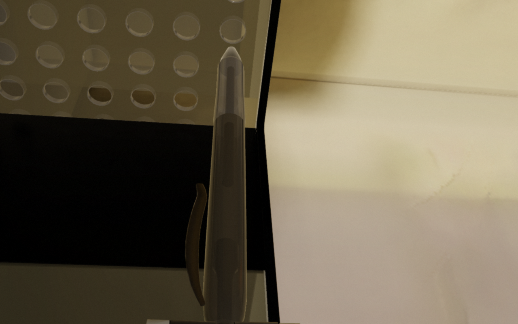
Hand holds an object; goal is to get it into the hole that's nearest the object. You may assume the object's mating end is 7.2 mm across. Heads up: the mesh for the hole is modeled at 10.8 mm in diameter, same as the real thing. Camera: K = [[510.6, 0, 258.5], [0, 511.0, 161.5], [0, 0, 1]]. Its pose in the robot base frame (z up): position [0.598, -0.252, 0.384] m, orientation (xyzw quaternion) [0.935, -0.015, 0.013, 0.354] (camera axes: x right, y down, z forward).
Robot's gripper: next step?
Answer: It's lined up and straight, so guide it straight in.

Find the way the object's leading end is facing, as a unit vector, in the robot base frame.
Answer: [0.01, -0.03, -1.00]

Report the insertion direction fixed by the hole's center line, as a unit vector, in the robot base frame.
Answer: [0.00, 0.00, -1.00]
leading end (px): [231, 49]
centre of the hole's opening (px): [232, 31]
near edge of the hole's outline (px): [233, 19]
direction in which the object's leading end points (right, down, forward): [-0.03, -0.64, 0.77]
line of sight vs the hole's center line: 27°
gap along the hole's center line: 16.2 mm
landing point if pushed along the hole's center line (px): [231, 31]
